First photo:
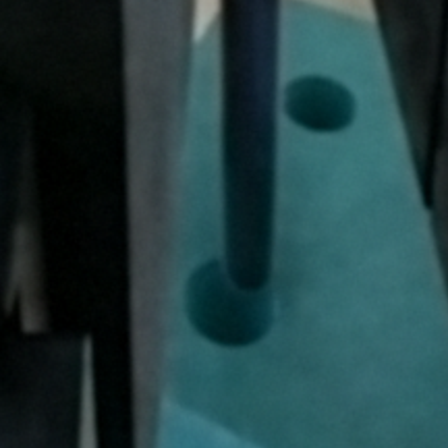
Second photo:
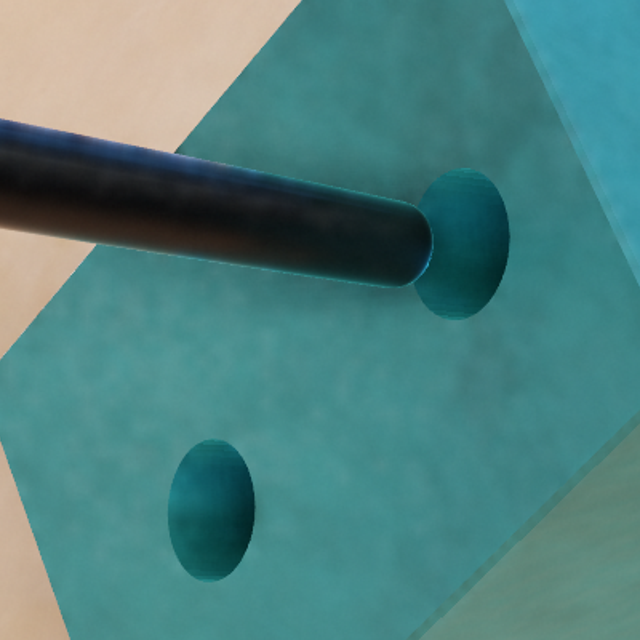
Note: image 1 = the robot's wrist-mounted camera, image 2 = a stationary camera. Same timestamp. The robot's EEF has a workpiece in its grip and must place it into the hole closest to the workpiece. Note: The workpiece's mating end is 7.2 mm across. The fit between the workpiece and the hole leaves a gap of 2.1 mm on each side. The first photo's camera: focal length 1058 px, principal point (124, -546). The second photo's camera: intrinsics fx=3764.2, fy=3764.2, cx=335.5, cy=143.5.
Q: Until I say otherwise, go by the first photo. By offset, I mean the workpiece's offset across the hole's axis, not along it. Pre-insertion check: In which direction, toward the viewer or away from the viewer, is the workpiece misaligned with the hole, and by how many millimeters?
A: Away from the viewer, 1.8 mm

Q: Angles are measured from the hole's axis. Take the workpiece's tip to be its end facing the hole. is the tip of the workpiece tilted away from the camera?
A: yes

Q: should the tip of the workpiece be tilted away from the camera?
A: no

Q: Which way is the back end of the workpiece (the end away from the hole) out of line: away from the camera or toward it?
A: Toward it

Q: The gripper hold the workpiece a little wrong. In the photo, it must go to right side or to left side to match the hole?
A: Left side

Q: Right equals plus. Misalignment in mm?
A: 2.1 mm

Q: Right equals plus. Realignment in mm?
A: -2.1 mm
